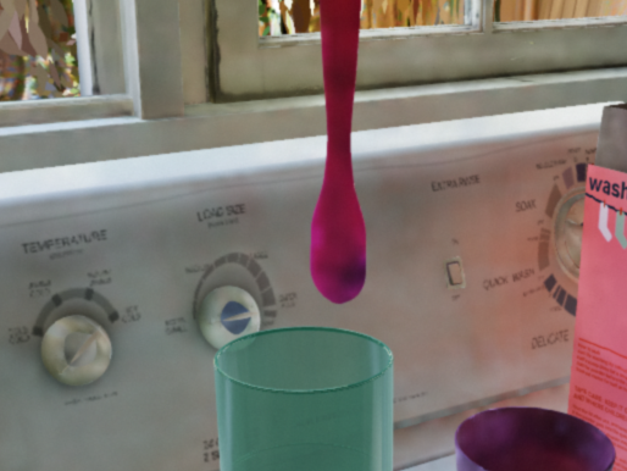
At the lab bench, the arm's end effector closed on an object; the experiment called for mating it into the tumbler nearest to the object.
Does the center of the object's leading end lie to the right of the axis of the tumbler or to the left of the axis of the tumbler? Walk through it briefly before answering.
Leading end at (337, 302), tumbler at (303, 357)
Gap along the axis ≈ 11.4 mm
Pushed straight in, it lands at (337, 325)
Its miss has a component of 34.5 px to the right
Scale that way ≈ 2.22 px/mm
Offset = 34.5 / 2.22 = 15.5 mm
=> right
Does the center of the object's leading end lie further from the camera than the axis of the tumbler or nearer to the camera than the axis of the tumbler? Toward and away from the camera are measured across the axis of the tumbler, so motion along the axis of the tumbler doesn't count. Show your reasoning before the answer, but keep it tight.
Leading end at (337, 302), tumbler at (303, 357)
Gap along the axis ≈ 11.4 mm
Pushed straight in, it lands at (337, 325)
Its miss has a component of 30.8 px further from the camera
Scale that way ≈ 0.77 px/mm
Offset = 30.8 / 0.77 = 40.0 mm
=> further
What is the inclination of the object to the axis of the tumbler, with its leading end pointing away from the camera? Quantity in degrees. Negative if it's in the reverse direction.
0
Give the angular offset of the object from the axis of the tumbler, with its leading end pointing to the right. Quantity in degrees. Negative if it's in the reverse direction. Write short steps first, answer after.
Leading end at (337, 302)
50 mm back along its center line: (338, 196)
If it were straight, that would be at (336, 196)
The difference has a component of 1.1 px to the right
At about 2.23 px/mm, that's 1.1 / 2.23 = 0.5 mm
Its back end leans asin(0.5 / 50) = 1° that way, so its leading end points to the left
=> -1
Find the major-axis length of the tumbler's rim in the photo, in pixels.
170 px
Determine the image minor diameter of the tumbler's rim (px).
61 px
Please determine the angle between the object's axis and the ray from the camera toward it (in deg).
72 degrees
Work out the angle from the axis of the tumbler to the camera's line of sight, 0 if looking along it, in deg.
69 degrees
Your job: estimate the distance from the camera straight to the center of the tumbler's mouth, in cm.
48.2 cm
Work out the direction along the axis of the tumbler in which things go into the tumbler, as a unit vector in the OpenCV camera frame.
[0.01, 0.94, 0.34]
